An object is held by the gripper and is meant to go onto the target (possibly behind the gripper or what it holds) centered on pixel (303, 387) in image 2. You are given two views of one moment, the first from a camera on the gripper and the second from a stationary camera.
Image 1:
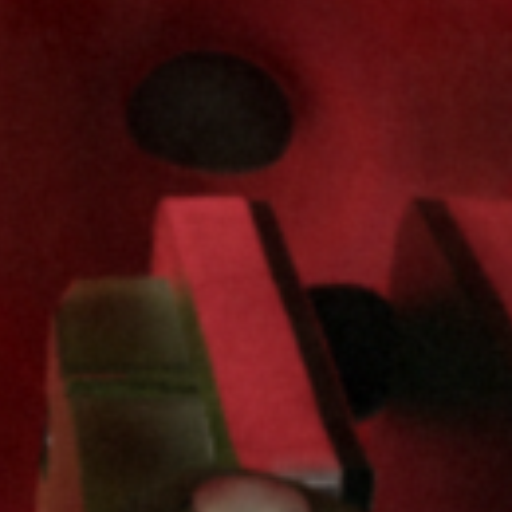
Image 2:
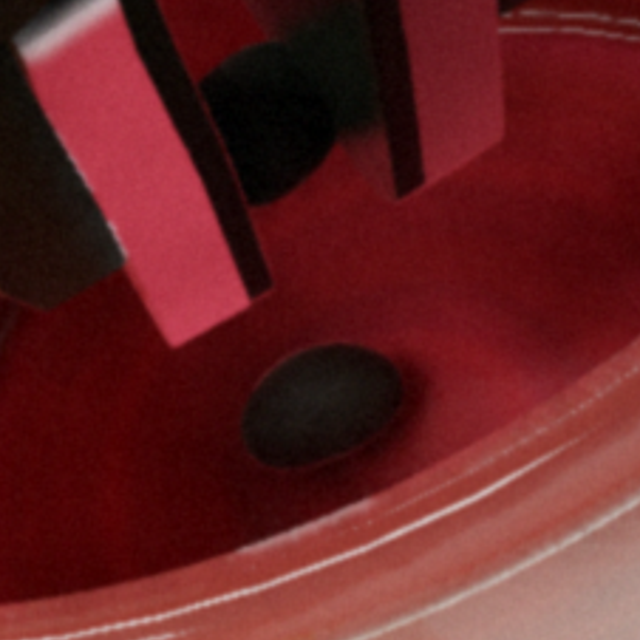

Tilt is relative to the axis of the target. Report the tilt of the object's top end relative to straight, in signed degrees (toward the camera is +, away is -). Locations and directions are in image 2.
+5°
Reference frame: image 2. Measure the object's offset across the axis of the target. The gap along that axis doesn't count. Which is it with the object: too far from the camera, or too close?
Too close to the camera, 3 mm.
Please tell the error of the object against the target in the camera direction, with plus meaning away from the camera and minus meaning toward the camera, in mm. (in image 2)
-3 mm
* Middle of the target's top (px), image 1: [209, 122]
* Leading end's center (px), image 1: [321, 339]
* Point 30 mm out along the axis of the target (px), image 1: [236, 264]
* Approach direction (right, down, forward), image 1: [0.05, -0.38, 0.92]
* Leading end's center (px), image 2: [260, 141]
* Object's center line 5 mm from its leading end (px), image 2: [242, 101]
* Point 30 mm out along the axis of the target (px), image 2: [184, 190]
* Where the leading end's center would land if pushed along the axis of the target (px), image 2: [385, 378]
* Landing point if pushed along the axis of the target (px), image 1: [277, 166]
